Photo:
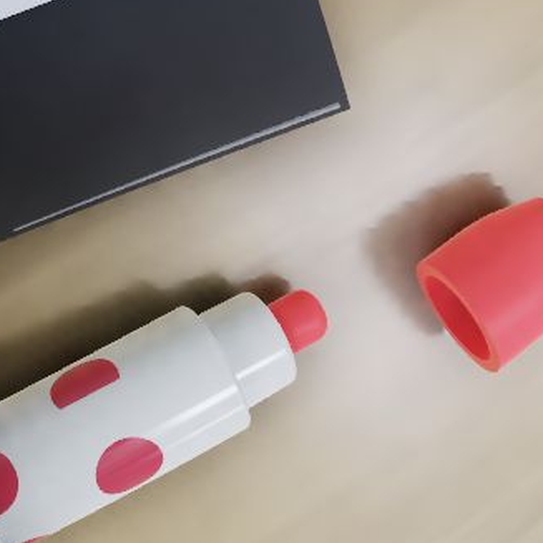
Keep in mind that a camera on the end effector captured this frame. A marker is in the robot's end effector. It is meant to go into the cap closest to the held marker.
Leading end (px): (318, 308)
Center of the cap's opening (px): (457, 318)
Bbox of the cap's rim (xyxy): [425, 275, 489, 360]
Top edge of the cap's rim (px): (426, 275)
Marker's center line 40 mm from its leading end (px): (33, 463)
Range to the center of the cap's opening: 11.5 cm
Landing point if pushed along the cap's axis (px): (406, 243)

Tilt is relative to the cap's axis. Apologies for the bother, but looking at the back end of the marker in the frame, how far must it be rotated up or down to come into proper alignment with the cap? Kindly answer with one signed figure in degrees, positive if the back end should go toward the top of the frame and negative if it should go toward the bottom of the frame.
-5°

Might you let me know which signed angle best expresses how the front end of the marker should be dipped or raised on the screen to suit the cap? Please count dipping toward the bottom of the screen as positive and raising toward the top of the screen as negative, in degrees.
-5°

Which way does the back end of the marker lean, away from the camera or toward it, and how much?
Toward the camera, 11 degrees.

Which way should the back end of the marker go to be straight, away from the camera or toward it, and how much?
Away from the camera, 11 degrees.

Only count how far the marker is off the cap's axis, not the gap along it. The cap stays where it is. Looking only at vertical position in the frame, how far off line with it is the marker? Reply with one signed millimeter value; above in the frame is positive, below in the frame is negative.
+11.5 mm

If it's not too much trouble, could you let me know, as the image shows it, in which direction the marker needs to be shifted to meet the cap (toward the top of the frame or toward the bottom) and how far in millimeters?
Toward the bottom of the frame, 11.5 mm
